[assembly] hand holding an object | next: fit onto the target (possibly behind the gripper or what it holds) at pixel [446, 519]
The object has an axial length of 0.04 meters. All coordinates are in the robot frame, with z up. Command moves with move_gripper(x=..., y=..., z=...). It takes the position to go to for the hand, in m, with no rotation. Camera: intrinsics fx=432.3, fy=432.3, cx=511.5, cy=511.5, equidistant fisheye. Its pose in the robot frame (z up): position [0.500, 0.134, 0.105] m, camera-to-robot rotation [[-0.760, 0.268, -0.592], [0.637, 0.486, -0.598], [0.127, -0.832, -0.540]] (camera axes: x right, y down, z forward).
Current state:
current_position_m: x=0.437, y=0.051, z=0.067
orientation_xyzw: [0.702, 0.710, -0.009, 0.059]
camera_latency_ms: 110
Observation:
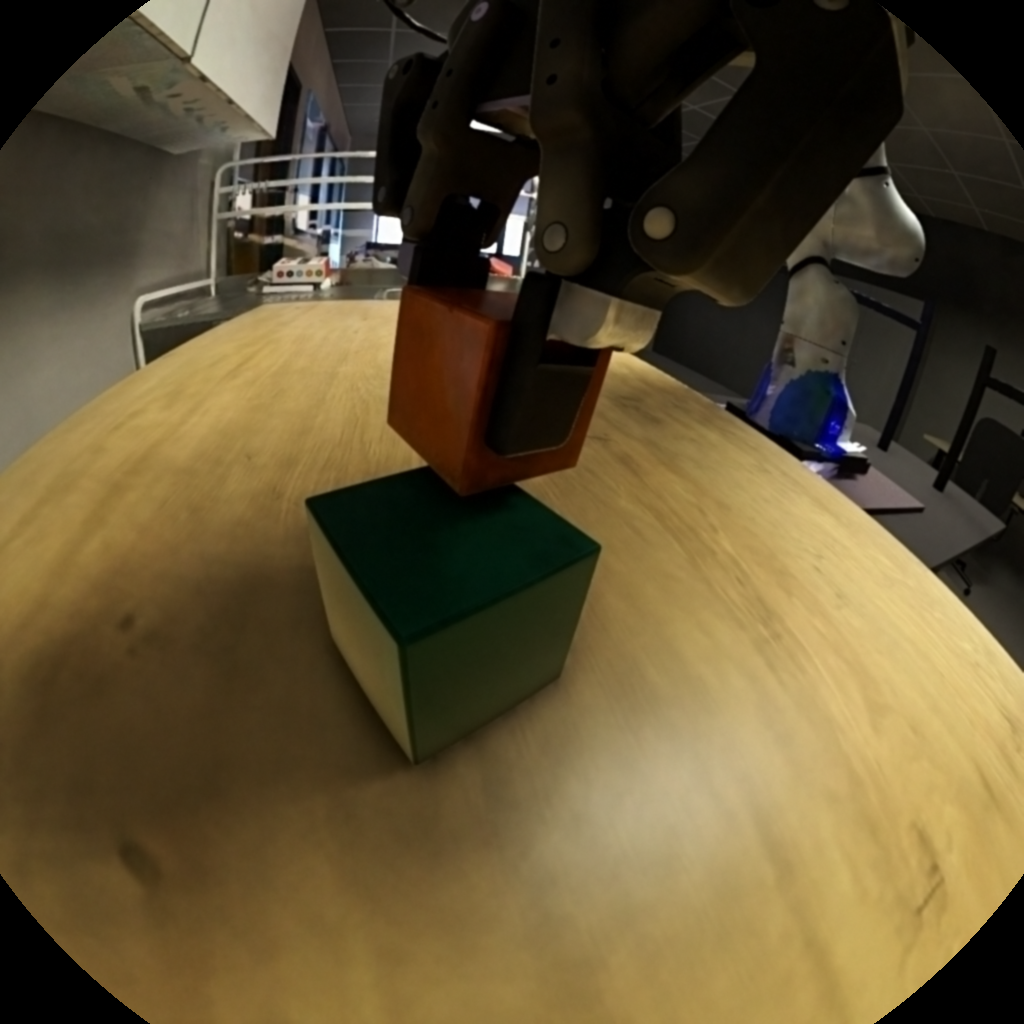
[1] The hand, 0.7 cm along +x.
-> move_gripper(x=0.444, y=0.051, z=0.067)
